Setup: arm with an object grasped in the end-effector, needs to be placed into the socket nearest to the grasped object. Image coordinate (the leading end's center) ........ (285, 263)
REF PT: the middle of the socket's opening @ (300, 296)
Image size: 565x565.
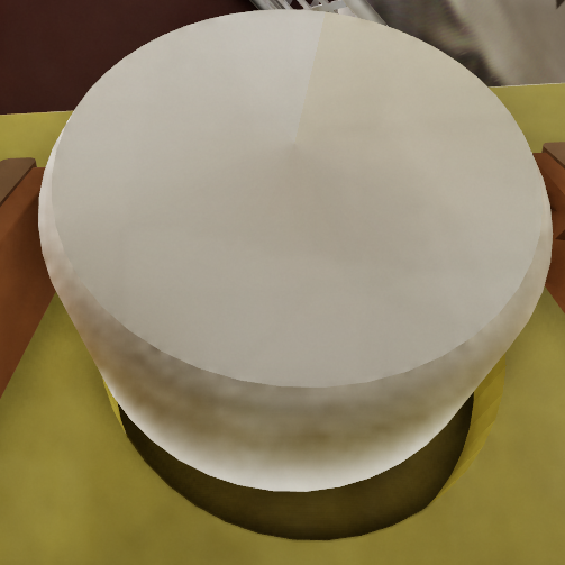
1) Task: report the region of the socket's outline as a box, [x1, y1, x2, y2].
[96, 150, 506, 539]

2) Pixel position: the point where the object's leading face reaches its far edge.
(307, 125)

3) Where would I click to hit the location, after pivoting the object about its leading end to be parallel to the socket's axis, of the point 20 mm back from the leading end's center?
(297, 163)

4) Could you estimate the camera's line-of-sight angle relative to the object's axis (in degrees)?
31°

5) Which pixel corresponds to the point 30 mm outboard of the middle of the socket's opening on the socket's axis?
(324, 157)

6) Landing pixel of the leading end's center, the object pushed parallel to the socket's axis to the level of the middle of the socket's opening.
(281, 294)

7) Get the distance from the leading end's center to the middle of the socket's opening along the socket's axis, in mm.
8.7 mm

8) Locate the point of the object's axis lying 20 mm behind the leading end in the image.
(293, 164)
